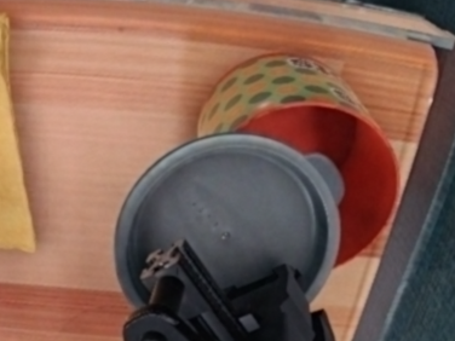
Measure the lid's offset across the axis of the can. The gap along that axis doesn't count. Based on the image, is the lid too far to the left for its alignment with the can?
Yes

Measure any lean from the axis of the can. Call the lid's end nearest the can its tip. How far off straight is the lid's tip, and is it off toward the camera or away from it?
8°, away from the camera

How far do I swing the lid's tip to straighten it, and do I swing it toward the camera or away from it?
8°, toward the camera

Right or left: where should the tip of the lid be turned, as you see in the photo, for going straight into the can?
right

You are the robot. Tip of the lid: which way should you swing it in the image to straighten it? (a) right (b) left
a

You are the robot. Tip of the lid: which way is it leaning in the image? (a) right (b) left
b
